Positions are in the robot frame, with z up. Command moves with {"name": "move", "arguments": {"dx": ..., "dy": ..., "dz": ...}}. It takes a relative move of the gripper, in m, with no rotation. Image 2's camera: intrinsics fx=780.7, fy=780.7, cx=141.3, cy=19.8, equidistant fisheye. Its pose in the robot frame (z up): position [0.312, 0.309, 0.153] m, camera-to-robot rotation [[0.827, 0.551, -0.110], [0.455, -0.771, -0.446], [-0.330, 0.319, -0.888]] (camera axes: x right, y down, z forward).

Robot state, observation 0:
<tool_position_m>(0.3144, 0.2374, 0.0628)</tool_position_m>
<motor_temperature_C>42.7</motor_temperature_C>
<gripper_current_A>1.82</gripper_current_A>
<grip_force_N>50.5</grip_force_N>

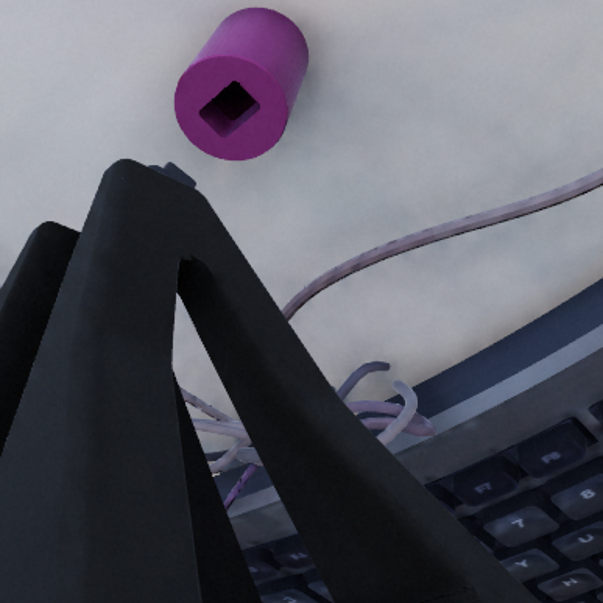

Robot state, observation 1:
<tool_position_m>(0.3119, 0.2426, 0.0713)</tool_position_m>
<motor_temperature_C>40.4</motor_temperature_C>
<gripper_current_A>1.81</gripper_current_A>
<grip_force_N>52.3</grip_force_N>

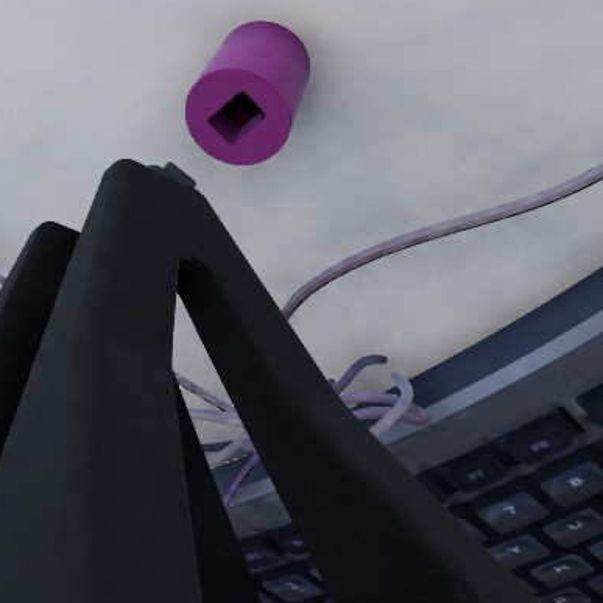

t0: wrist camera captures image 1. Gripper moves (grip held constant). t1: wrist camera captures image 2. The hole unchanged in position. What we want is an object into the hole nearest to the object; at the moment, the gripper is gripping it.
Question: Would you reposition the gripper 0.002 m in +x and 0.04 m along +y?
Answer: {"name": "move", "arguments": {"dx": 0.0020, "dy": 0.0400, "dz": 0.0000}}
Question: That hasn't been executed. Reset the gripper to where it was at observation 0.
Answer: {"name": "move", "arguments": {"dx": 0.0025, "dy": -0.0052, "dz": -0.0085}}
